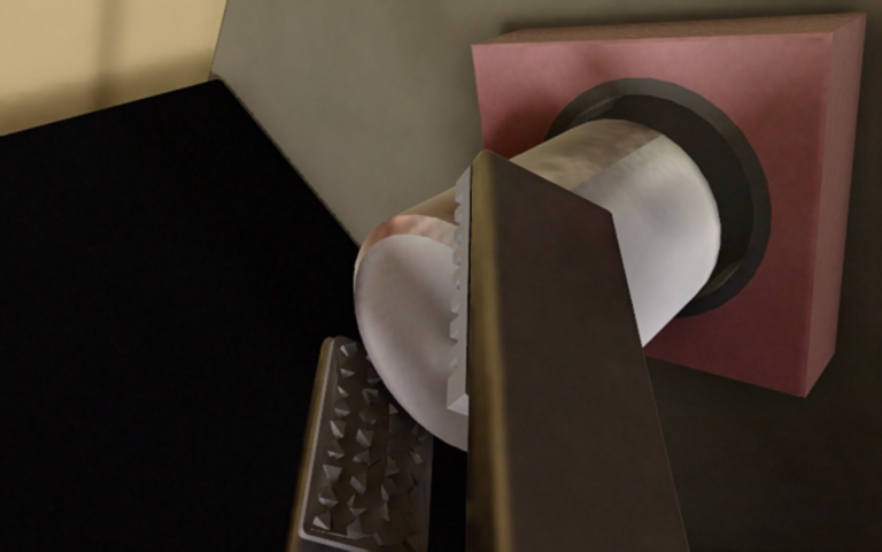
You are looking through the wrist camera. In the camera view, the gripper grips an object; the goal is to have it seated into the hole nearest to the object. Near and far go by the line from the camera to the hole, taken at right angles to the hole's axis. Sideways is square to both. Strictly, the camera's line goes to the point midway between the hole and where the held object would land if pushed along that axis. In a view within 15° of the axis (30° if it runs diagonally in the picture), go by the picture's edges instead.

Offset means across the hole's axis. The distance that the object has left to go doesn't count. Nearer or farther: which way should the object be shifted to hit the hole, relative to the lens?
Nearer
